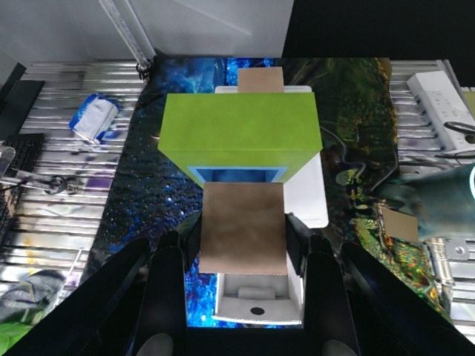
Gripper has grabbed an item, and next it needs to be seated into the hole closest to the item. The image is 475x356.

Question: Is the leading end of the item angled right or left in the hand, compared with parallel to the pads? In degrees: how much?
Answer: 0°

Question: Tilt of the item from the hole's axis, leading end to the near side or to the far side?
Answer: near side

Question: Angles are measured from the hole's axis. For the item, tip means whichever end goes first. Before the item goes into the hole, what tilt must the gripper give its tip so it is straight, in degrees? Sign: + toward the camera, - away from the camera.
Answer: -5°

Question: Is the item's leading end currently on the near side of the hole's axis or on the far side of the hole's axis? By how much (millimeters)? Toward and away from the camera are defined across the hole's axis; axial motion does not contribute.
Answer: Unclear from this view: somewhere between 7 mm to the near side and 7 mm to the far side. A closer look or another angle would help.

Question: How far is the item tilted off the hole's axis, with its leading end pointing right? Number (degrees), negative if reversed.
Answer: 0
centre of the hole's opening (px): (238, 181)
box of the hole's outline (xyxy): [195, 169, 279, 188]
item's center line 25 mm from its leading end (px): (242, 216)
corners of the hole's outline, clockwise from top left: (195, 169), (279, 169), (266, 188), (211, 188)
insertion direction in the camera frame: [0.02, -0.96, 0.28]
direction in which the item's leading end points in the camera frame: [0.01, -0.98, 0.21]
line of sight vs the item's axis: 82°
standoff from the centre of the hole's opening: 5 mm
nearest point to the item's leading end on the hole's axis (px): (238, 187)
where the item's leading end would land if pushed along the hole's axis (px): (243, 182)
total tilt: 5°
